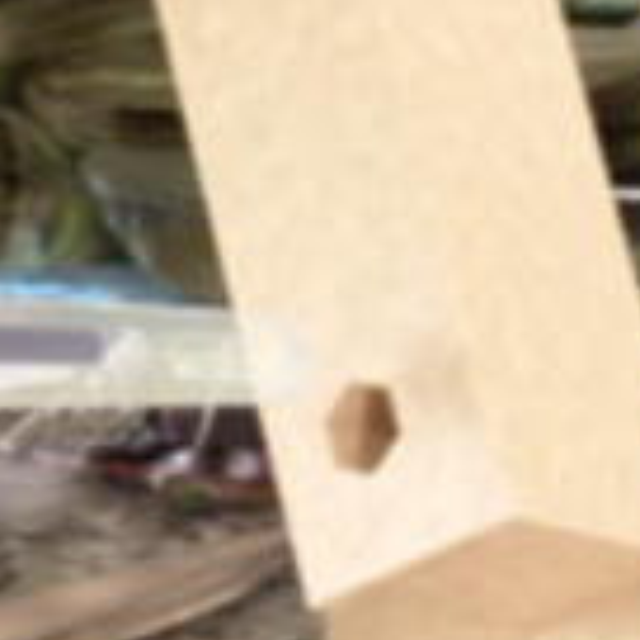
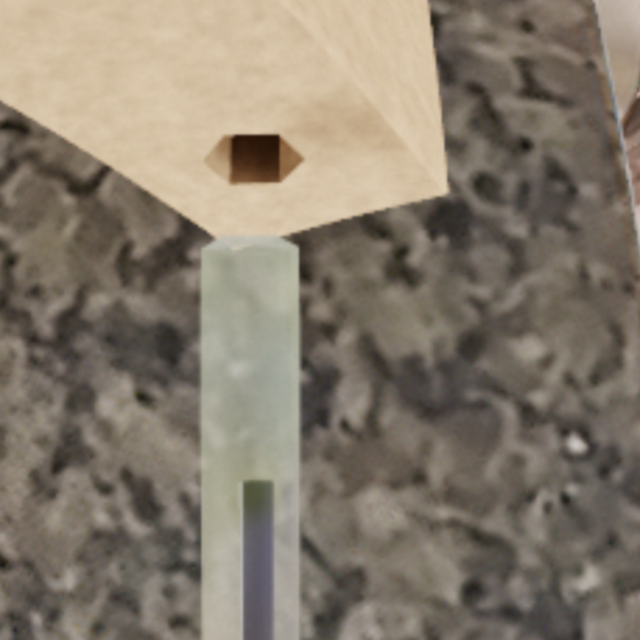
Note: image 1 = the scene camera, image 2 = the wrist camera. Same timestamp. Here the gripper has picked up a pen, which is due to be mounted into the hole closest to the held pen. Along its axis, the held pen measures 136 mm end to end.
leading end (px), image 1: [278, 358]
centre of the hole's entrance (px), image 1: [361, 427]
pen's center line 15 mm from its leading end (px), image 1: [144, 355]
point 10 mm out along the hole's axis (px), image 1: [290, 408]
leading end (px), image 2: [249, 246]
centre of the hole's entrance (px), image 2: [253, 160]
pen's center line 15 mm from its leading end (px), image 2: [250, 414]
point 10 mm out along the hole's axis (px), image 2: [252, 245]
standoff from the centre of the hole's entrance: 12.4 mm
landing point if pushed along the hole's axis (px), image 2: [250, 136]
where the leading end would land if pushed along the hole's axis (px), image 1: [367, 386]
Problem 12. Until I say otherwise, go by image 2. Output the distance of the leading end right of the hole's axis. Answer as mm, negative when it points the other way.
-0.2
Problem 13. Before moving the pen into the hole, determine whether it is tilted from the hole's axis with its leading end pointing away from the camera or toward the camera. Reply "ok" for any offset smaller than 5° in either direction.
toward
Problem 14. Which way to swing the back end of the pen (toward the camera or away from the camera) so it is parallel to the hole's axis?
toward
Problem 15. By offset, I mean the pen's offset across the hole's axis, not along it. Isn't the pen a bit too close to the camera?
Yes
